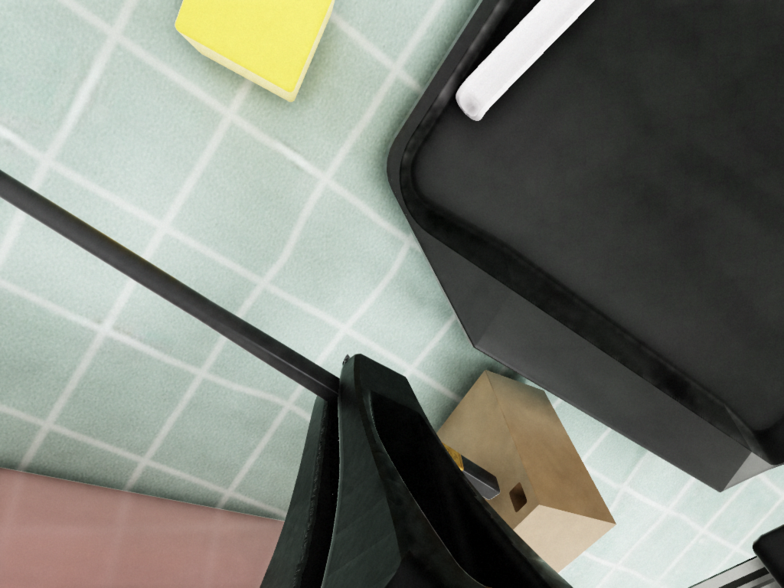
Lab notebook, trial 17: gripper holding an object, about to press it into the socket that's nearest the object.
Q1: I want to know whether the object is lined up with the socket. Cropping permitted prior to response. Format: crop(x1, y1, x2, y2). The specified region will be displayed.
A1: crop(450, 450, 560, 560)
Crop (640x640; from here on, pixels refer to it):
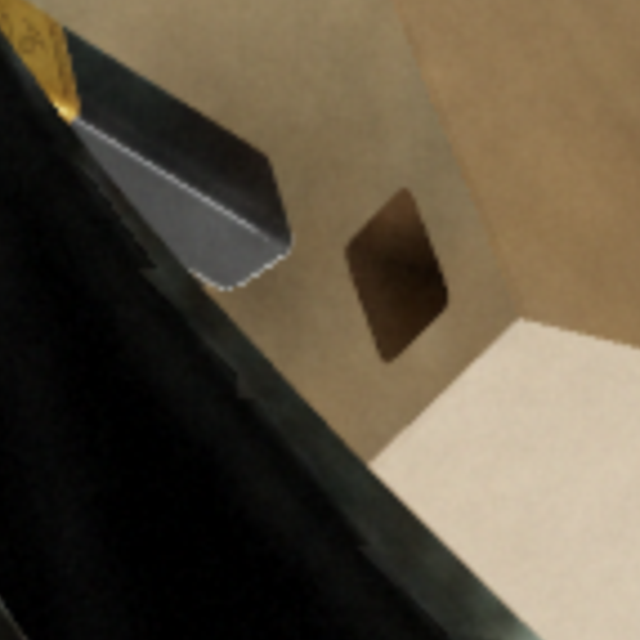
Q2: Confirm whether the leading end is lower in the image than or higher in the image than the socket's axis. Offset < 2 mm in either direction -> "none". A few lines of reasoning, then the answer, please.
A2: Leading end at (251, 226), socket at (395, 274)
Gap along the axis ≈ 9.9 mm
Pushed straight in, it lands at (392, 262)
Its miss has a component of 10.8 px toward the top of the picture
Scale that way ≈ 18.74 px/mm
Offset = 10.8 / 18.74 = 0.6 mm
So: none
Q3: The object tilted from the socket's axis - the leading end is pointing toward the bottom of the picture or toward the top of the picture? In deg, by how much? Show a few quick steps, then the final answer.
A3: Leading end at (251, 226)
10 mm back along its center line: (132, 152)
If it were straight, that would be at (103, 188)
The difference has a component of 41.8 px toward the top of the picture
At about 19.4 px/mm, that's 41.8 / 19.4 = 2.2 mm
Its tail end leans asin(2.2 / 10) = 13° that way, so its leading end points toward the bottom of the picture
So: 13° down
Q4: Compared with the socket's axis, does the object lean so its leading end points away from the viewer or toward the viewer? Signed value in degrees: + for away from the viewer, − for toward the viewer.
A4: 10
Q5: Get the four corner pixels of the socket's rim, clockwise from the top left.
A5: (407, 180), (453, 301), (384, 370), (341, 249)
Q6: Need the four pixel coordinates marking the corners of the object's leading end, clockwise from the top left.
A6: (202, 202), (274, 152), (304, 252), (229, 302)
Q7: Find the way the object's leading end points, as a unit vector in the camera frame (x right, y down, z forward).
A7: [0.74, 0.57, 0.37]
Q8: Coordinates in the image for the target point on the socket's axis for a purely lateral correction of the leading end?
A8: (255, 238)
